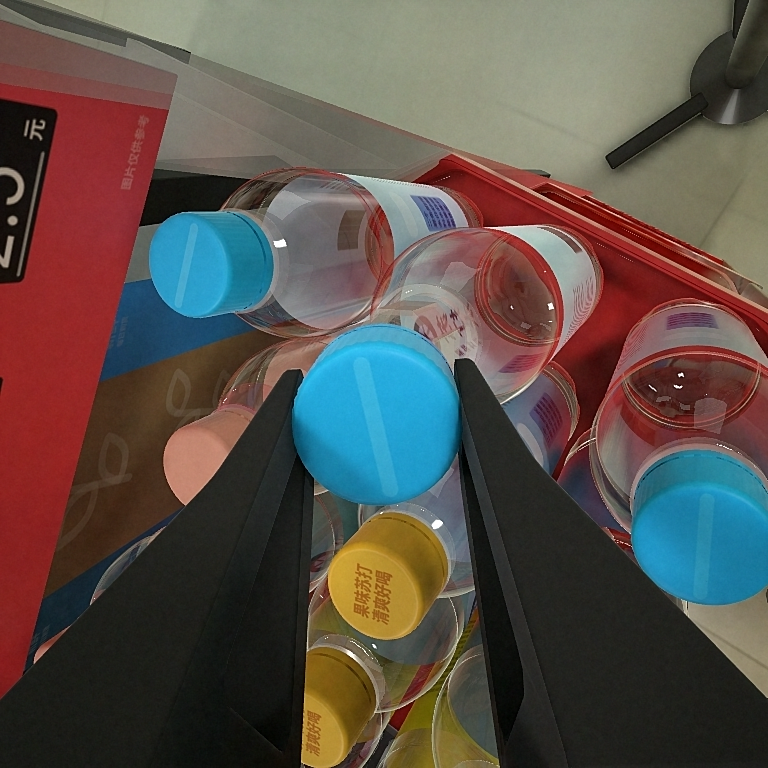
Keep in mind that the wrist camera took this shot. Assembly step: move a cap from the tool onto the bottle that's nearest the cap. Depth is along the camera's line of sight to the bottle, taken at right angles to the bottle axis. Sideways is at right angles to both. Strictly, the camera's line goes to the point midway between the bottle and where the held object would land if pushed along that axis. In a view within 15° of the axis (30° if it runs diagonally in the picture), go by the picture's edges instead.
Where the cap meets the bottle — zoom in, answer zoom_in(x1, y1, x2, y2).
zoom_in(240, 220, 600, 580)
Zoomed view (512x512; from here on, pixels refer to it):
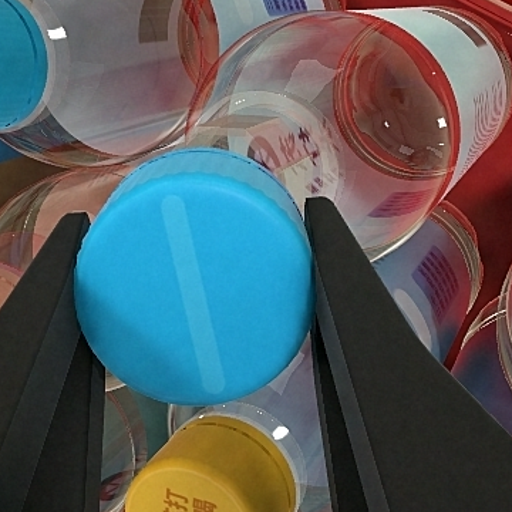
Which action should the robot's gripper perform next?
Swing the cap's tail end 10° up in the image and 20° farther from the camera, pivoting on its leading end. Shift the cap 7.0 mm up in the image and 8.3 mm farther from the camera. Then push it straight on.
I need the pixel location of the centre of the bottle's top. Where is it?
(219, 191)
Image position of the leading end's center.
(201, 253)
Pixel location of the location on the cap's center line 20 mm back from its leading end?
(194, 295)
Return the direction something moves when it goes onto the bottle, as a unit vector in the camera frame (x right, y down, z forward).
[0.41, -0.24, 0.88]
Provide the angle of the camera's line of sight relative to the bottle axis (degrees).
26°
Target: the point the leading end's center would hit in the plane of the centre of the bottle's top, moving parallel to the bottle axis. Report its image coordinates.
(277, 206)
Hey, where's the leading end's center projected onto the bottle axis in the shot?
(133, 233)
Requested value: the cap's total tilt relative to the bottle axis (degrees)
22°
